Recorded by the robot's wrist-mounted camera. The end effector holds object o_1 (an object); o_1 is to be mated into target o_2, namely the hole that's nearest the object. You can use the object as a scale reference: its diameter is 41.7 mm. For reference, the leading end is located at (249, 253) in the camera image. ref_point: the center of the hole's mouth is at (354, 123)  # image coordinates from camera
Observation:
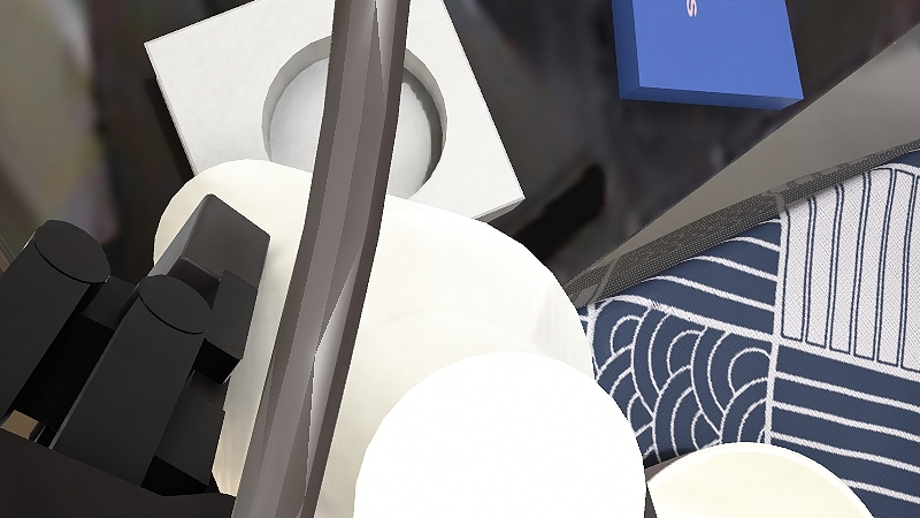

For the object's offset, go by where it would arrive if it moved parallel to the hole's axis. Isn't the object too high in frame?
No

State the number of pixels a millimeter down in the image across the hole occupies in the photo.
4.3

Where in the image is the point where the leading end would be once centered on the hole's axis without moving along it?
(354, 117)

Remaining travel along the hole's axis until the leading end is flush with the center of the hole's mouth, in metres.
Can't tell exactly from nearly end-on: about 0.0000 to 0.0280 m. A look from the side would help.

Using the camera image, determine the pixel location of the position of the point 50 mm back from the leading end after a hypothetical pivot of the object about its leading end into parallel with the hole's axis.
(224, 238)

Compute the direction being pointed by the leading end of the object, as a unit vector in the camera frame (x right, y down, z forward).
[-0.24, -0.05, 0.97]

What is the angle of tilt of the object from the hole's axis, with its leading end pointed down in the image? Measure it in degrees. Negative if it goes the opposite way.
-9

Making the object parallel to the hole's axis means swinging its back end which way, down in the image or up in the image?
up

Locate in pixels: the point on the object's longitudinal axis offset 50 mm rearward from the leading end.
(275, 279)

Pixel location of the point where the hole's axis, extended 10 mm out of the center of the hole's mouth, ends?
(354, 116)

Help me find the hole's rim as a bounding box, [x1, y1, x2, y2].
[261, 32, 447, 215]

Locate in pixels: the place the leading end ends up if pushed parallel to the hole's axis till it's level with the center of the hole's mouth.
(253, 255)
